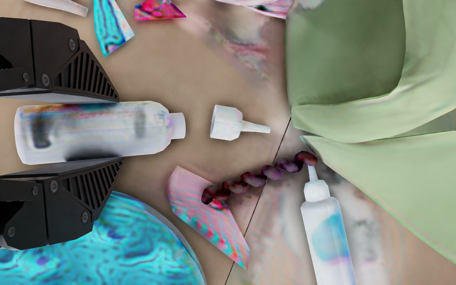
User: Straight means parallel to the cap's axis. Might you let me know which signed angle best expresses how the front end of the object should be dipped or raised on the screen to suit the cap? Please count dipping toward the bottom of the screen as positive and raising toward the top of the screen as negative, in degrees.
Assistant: +12°

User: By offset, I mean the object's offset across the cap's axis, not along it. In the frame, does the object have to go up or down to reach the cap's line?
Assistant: It has to go up in the frame.

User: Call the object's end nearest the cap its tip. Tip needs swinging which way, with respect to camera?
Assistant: Toward the camera.

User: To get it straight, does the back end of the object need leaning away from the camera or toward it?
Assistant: Away from the camera
